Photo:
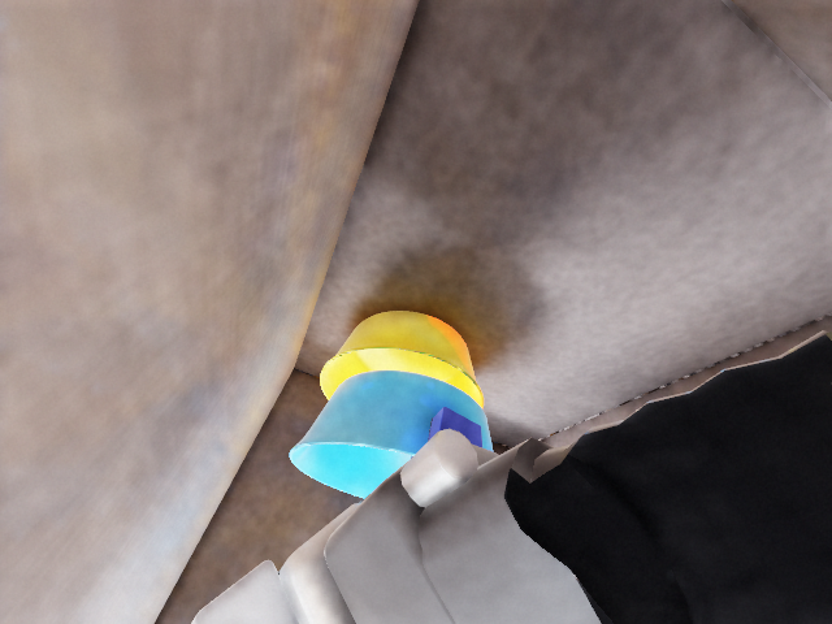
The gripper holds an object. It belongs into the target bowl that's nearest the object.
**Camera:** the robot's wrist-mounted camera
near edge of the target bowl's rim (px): x=407, y=349
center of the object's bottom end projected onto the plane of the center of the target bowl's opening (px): x=413, y=389

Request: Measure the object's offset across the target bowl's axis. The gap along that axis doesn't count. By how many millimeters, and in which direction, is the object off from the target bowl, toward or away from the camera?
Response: 14.8 mm toward the camera

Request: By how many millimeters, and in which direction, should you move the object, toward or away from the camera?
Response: 14.8 mm away from the camera
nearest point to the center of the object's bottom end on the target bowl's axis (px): x=396, y=416
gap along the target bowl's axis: 13.9 mm

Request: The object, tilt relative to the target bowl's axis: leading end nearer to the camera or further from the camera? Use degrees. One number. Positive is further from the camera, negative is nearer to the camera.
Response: -3

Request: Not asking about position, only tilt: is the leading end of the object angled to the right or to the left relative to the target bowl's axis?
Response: right

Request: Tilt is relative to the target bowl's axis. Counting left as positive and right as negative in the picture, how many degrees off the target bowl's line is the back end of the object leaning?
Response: 3°
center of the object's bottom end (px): x=410, y=408
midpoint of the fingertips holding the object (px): x=446, y=432
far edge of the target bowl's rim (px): x=395, y=432

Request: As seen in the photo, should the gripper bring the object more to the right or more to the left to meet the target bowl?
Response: It should bring it more to the left.

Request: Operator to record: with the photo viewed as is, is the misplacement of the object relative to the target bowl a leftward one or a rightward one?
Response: Rightward
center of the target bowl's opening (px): x=400, y=398
